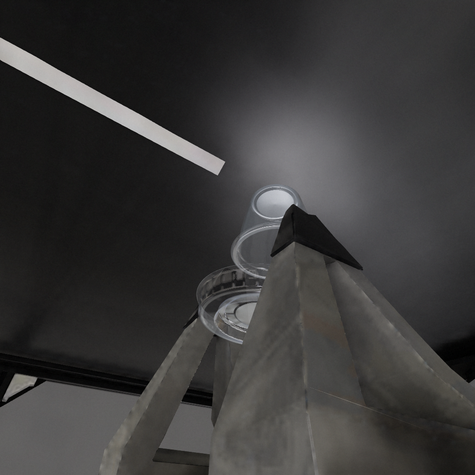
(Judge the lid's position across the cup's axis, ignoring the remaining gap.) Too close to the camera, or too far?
Too close.
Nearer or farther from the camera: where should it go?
farther
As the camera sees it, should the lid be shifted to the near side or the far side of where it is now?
the far side
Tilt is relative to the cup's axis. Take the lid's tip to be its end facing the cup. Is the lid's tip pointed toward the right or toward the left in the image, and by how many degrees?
Toward the right, 3.1°
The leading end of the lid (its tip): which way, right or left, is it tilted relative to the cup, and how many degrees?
Right, 3.1°
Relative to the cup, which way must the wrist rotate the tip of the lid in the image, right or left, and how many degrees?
Left, 3.1 degrees
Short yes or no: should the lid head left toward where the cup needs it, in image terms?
No
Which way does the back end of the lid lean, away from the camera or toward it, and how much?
Toward the camera, 2.2 degrees.
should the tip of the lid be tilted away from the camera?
no
